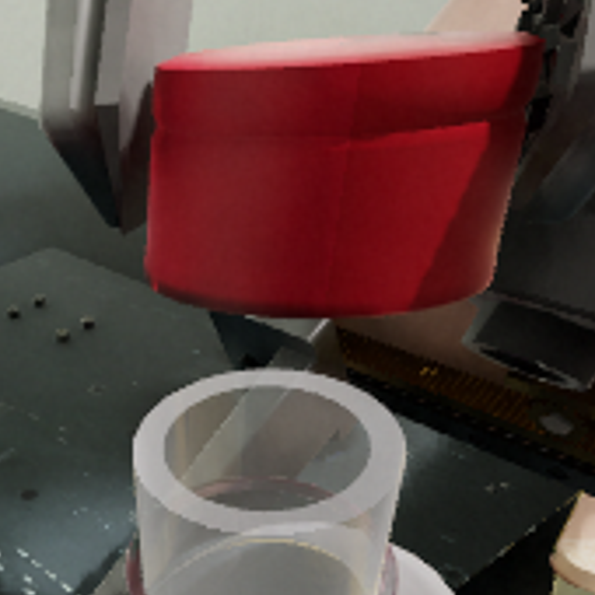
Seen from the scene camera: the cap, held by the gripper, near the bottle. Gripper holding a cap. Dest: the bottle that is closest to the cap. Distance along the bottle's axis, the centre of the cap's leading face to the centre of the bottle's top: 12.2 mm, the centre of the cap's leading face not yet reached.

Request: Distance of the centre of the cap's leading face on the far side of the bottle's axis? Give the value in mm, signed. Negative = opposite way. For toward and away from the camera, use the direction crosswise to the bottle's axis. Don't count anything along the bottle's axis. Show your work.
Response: Leading end at (305, 268), bottle at (263, 443)
Gap along the axis ≈ 12.2 mm
Pushed straight on, it lands at (295, 377)
Its miss has a component of 66.4 px farther from the camera
Scale that way ≈ 6.06 px/mm
Offset = 66.4 / 6.06 = 11.0 mm
Answer: 11.0
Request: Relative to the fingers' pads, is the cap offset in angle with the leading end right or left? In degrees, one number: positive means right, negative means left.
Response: -1
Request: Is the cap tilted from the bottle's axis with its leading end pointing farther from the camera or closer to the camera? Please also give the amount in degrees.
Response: Closer, 13°
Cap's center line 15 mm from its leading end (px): (330, 85)
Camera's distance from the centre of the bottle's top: 8.3 cm
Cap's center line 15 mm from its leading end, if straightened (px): (321, 95)
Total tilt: 14°
